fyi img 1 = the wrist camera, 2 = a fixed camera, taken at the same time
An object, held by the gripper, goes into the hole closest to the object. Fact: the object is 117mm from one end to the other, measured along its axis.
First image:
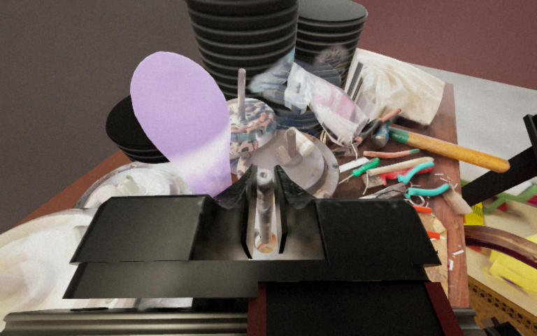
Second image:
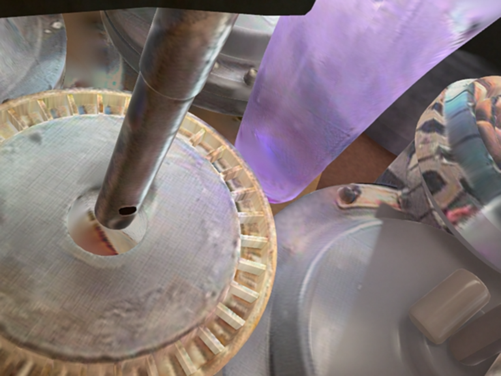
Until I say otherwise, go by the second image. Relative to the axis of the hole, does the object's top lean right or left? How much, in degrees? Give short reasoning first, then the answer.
Lower end at (115, 212)
50 mm back along its center line: (151, 123)
If it were straight, that would be at (127, 117)
The difference has a component of 24.4 px right
At about 3.95 px/mm, that's 24.4 / 3.95 = 6.2 mm
Its top leans asin(6.2 / 50) = 7° that way, so its lower end points left
=> 7° right
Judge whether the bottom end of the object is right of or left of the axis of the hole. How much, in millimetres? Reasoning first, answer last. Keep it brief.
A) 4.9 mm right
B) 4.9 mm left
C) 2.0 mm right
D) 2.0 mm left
Lower end at (115, 212), hole at (108, 220)
Gap along the axis ≈ 5.6 mm
Pushed straight in, it lands at (114, 219)
Its miss has a component of 6.0 px right
Scale that way ≈ 2.95 px/mm
Offset = 6.0 / 2.95 = 2.0 mm
=> C
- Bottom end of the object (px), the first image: (265, 238)
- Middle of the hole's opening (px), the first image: (266, 241)
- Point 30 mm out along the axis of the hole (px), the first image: (265, 234)
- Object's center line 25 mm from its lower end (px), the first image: (265, 229)
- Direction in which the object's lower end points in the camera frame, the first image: [0.00, 0.68, 0.74]
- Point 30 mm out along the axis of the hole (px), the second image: (113, 172)
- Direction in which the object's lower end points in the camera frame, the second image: [-0.41, 0.51, 0.76]
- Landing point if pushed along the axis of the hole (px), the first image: (265, 239)
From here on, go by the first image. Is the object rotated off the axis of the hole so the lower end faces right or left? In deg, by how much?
0°
